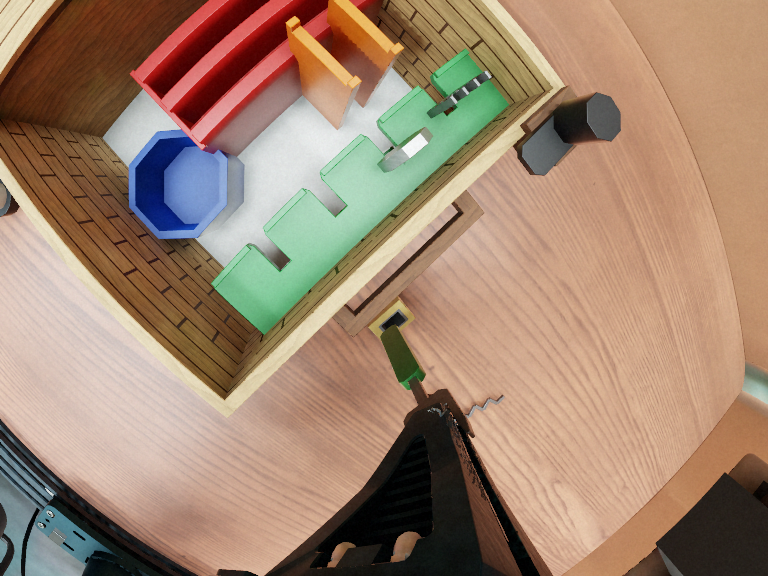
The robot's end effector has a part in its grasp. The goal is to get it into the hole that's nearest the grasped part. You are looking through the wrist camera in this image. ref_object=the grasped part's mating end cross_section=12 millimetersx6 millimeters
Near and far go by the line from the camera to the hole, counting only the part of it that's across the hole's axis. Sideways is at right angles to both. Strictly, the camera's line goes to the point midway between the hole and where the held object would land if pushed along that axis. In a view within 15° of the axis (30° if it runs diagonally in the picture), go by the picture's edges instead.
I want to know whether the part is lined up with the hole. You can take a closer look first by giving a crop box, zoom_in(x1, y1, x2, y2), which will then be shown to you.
zoom_in(340, 280, 440, 380)
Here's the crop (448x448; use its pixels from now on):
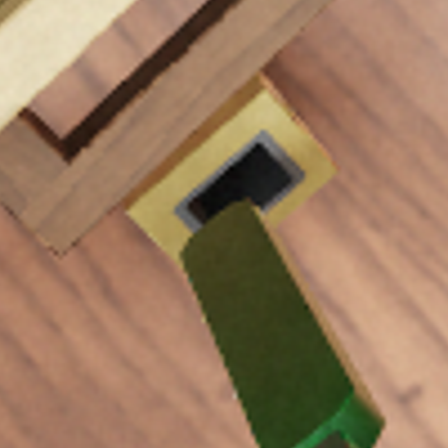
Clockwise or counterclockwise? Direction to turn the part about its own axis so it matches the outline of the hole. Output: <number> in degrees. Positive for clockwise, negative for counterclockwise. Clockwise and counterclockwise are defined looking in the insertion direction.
-1.8
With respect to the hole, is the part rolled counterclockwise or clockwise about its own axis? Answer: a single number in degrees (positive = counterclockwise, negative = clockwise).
-1.8
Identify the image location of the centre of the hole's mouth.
[239, 193]
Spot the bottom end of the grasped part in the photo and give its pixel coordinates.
[223, 235]
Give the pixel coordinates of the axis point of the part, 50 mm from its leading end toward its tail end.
[305, 400]
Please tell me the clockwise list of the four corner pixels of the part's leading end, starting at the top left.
[180, 243], [238, 195], [266, 227], [208, 274]
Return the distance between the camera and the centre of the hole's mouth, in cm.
24.3 cm
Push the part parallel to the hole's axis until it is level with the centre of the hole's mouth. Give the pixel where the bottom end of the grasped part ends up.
[203, 197]
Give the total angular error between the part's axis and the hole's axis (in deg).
0.9°
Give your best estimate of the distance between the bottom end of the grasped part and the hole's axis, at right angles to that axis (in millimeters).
5 mm
